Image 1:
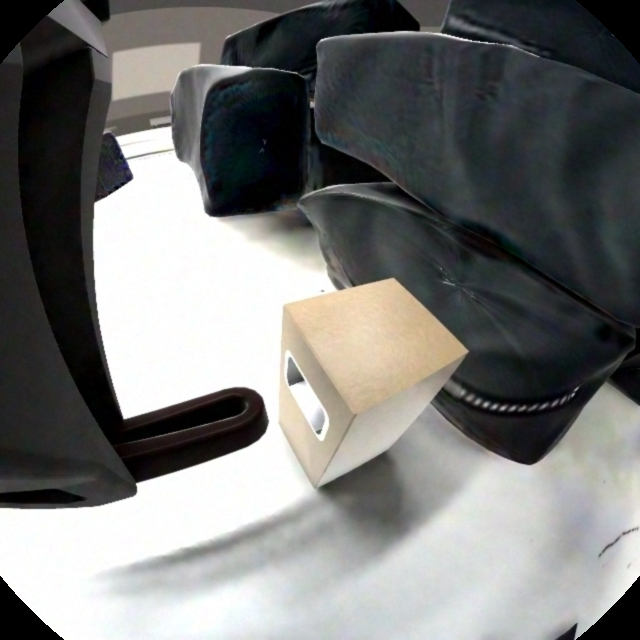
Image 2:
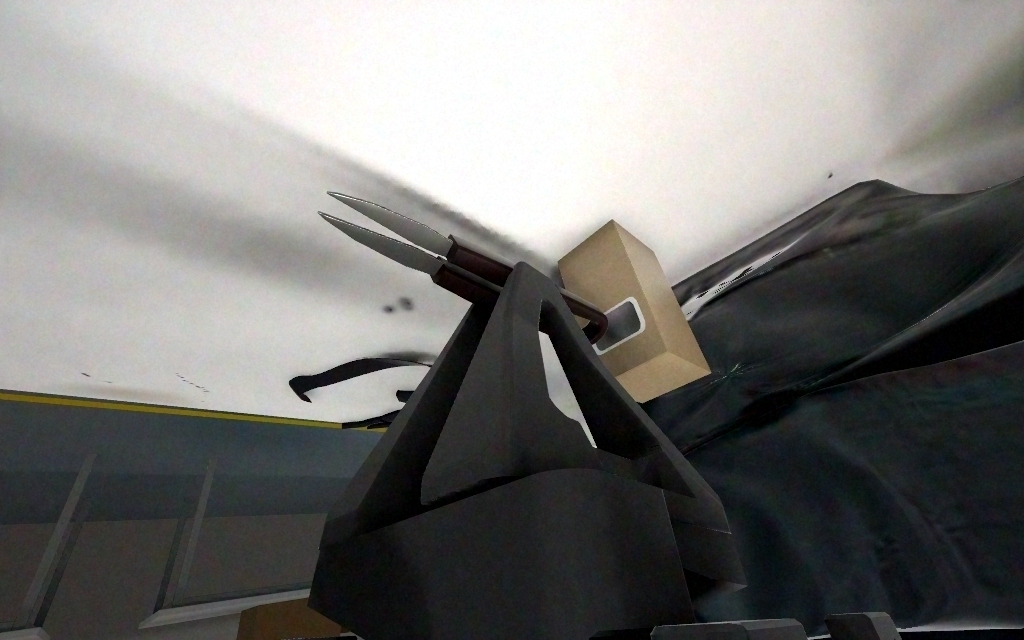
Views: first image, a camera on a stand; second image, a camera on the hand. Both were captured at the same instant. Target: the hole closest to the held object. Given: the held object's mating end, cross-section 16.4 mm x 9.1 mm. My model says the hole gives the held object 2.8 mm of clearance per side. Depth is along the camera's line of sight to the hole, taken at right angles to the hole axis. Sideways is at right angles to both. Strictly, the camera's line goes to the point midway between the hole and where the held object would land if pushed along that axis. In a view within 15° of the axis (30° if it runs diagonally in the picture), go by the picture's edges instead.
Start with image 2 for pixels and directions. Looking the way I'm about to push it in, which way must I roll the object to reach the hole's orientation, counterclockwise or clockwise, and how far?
Clockwise, 23°.
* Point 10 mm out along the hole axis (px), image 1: (271, 408)
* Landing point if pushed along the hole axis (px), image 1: (308, 389)
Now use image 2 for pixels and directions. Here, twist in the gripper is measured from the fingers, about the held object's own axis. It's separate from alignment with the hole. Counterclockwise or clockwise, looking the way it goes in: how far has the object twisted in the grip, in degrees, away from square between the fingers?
counterclockwise, 24 degrees
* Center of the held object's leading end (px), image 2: (598, 331)
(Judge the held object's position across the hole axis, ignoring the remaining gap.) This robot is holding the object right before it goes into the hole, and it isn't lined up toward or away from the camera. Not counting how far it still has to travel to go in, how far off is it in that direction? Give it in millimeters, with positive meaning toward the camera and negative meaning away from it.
+4 mm
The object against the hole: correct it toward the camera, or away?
away
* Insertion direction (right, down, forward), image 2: [0.72, 0.28, 0.63]
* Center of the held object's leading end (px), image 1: (265, 405)
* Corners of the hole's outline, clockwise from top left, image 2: (589, 324), (631, 298), (642, 328), (598, 353)
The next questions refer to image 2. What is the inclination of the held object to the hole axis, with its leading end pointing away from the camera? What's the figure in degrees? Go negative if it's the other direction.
-1
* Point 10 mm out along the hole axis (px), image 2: (600, 319)
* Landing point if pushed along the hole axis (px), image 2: (615, 339)
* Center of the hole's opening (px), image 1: (303, 396)
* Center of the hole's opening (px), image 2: (614, 326)
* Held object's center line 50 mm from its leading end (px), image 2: (504, 287)
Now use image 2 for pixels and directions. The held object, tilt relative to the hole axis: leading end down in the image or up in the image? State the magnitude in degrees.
Down, 1 degree
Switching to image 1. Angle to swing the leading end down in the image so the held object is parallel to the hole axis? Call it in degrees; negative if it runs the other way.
1
